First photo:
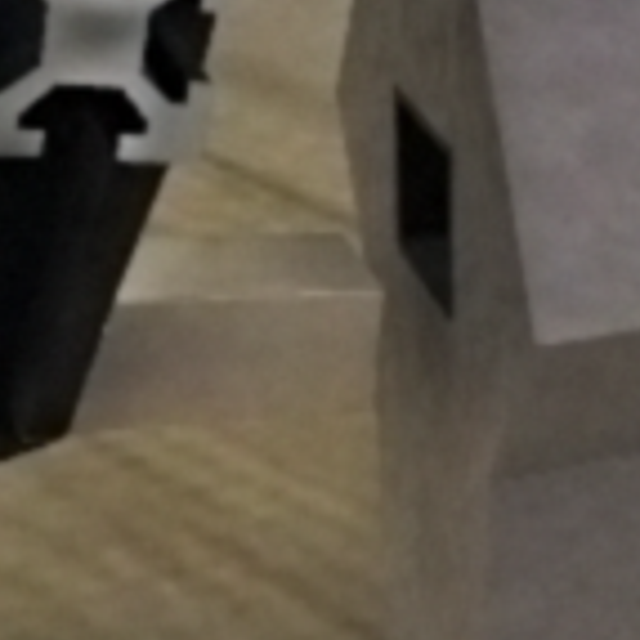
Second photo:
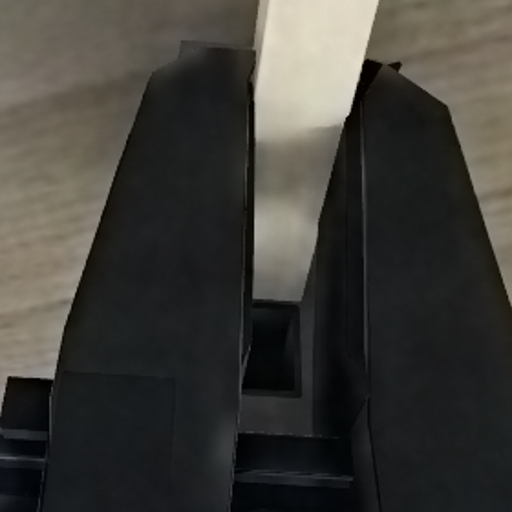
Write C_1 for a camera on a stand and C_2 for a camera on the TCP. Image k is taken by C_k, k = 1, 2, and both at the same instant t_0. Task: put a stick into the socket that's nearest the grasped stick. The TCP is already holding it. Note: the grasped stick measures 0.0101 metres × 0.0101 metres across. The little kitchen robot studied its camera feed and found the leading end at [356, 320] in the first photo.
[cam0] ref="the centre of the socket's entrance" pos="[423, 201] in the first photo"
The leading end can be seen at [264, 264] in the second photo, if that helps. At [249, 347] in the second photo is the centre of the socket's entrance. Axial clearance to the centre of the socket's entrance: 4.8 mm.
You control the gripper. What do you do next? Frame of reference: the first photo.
Tilt the stick's back end 6° down in the image and 5° farther from the camera, pivoting on its leading end. Move the stick 8 mm up in the image and 6 mm closer to the camera. Then guide it straight in.
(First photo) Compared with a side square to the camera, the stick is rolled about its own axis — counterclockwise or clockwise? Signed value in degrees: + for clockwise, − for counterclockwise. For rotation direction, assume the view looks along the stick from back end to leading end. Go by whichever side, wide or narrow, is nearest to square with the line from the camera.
+28
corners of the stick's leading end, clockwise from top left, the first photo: [343, 230], [386, 288], [369, 413], [328, 349]
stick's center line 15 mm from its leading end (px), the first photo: [148, 330]
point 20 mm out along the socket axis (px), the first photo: [138, 241]
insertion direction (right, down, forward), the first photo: [0.89, -0.14, 0.44]
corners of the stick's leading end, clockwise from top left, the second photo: [228, 228], [301, 233], [301, 302], [225, 297]
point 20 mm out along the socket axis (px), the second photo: [267, 258]
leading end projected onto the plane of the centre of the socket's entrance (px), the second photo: [260, 284]
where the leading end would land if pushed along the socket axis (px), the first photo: [418, 310]
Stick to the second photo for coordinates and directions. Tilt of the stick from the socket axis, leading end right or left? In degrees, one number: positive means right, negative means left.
0
